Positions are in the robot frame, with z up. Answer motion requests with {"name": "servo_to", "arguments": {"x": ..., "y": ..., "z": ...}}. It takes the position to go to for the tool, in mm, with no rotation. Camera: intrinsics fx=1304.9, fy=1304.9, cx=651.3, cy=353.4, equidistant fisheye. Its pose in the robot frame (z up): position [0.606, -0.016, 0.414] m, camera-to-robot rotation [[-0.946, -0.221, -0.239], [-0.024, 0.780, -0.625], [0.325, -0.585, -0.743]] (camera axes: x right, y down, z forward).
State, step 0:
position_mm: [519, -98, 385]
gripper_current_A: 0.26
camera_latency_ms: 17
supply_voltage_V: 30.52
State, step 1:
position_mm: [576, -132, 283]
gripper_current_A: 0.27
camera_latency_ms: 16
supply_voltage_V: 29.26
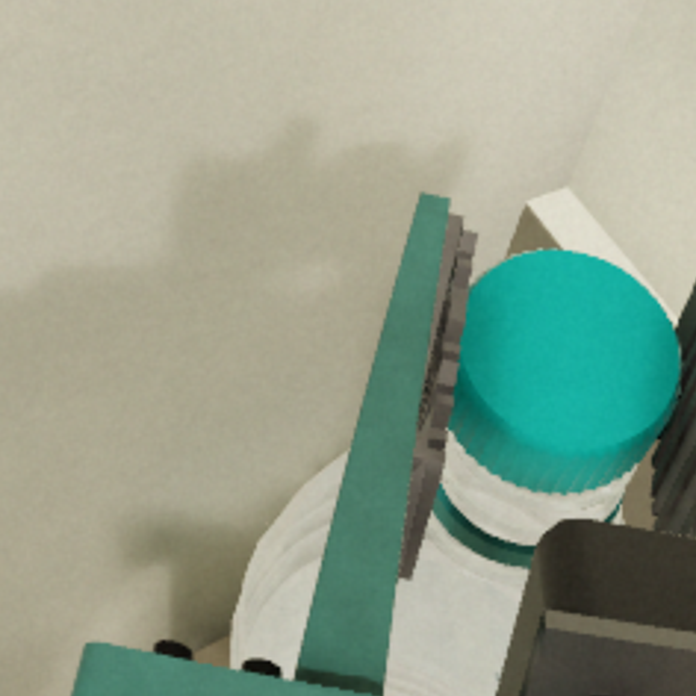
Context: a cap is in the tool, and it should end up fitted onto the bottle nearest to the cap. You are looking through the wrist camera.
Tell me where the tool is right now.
[576, -132, 283]

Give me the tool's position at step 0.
[519, -98, 385]

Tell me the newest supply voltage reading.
29.26 V
